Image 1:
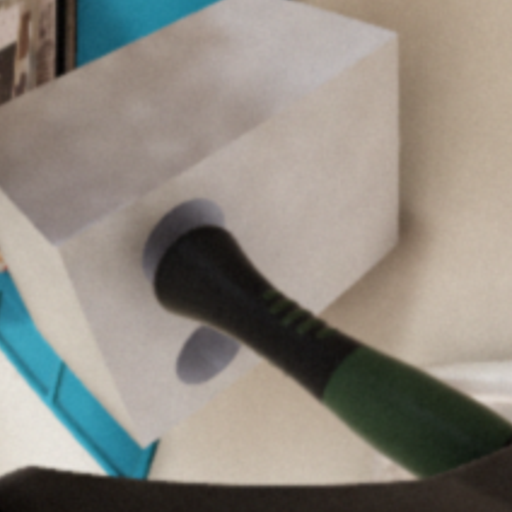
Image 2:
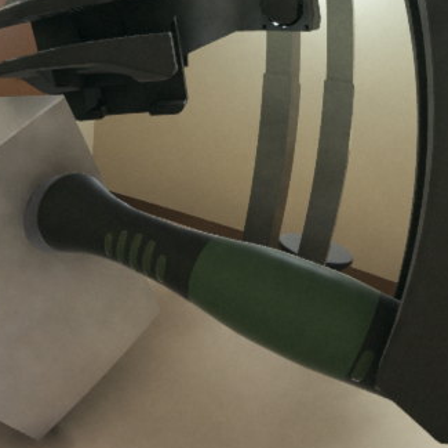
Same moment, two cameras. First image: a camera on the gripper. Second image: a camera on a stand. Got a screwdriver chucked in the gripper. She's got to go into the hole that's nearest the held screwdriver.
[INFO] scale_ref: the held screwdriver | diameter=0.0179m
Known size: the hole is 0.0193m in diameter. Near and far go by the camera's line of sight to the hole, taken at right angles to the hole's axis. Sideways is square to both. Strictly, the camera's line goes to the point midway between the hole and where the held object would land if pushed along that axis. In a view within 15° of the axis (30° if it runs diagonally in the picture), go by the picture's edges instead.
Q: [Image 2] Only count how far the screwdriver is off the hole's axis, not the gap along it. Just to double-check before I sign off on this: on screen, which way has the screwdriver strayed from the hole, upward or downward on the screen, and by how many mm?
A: Upward, 1.8 mm
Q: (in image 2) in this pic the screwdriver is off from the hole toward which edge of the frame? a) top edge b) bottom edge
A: a
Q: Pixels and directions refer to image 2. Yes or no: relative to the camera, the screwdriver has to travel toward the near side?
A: No
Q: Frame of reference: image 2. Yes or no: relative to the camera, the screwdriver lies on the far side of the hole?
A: No
